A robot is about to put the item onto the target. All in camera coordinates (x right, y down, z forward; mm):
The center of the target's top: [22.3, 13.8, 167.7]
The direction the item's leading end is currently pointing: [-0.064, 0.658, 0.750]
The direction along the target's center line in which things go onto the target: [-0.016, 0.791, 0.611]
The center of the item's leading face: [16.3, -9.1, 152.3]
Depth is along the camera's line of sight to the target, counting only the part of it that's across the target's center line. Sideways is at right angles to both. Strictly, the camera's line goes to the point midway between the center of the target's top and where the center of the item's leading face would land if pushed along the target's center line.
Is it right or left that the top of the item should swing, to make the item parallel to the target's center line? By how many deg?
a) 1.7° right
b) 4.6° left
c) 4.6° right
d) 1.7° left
b
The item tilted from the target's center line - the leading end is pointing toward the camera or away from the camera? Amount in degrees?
10.5° away
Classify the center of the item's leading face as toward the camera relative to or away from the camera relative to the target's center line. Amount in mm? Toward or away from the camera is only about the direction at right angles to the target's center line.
0.7 mm away
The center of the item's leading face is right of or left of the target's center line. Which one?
Left
